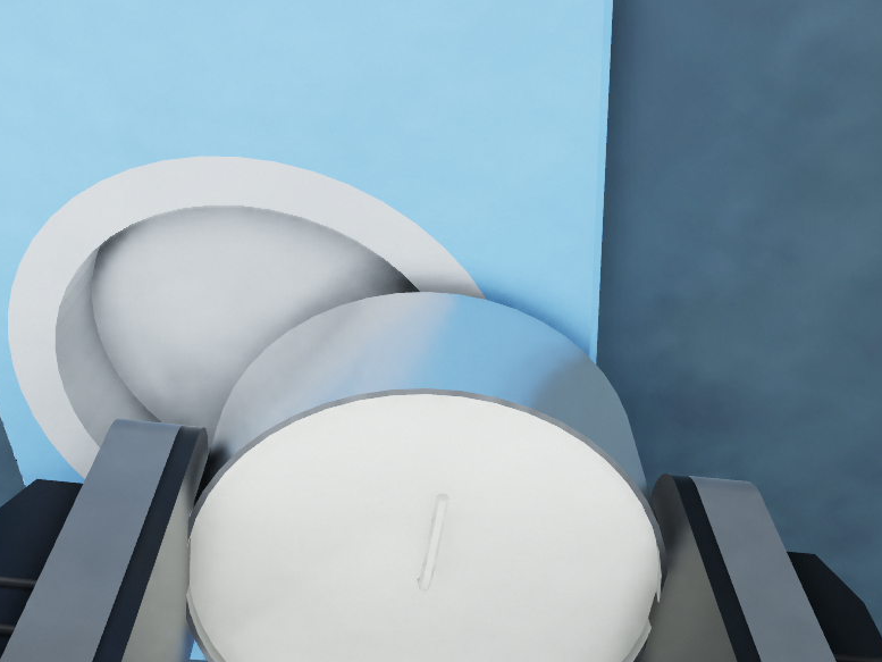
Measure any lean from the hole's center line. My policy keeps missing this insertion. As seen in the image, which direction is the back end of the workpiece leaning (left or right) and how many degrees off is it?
Right, 5 degrees
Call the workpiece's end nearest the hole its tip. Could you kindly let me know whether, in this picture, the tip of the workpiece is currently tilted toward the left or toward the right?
The tip is tilted toward the left.
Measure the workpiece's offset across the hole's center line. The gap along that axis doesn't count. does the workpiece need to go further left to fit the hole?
yes
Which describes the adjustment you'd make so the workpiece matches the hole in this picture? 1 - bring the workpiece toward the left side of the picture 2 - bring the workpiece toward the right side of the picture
1
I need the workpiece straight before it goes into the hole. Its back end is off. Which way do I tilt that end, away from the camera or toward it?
Away from the camera.
